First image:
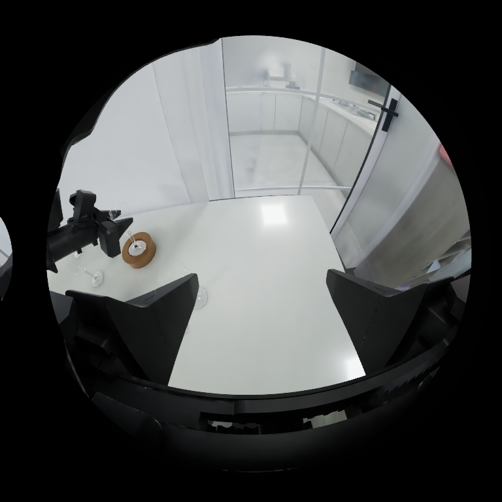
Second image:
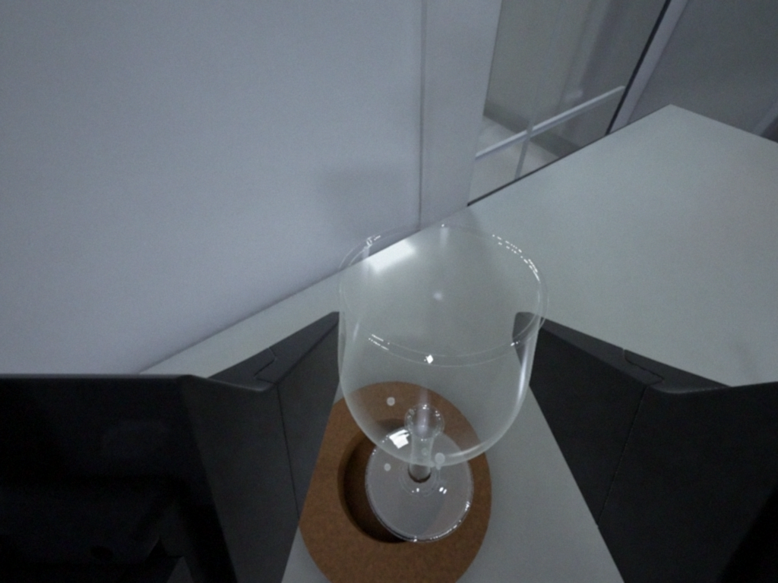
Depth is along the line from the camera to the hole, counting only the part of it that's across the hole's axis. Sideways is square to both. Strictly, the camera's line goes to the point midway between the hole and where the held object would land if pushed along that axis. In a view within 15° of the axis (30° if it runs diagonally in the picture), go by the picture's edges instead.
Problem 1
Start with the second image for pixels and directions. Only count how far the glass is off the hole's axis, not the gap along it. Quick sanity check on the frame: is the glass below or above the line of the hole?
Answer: Below

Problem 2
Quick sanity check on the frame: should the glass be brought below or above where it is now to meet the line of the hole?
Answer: Above

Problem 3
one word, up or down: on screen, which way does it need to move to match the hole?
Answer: up

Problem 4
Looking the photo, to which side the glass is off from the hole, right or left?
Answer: Right

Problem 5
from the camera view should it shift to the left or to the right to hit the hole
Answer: to the left

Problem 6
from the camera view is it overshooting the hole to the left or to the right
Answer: to the right

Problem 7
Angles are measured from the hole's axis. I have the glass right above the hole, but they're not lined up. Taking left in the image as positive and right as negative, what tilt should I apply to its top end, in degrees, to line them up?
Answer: 1.9°

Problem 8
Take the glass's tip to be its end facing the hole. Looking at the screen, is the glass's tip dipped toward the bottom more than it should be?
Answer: Yes

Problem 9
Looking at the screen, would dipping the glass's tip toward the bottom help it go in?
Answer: No

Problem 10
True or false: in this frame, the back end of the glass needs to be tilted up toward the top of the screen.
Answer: False
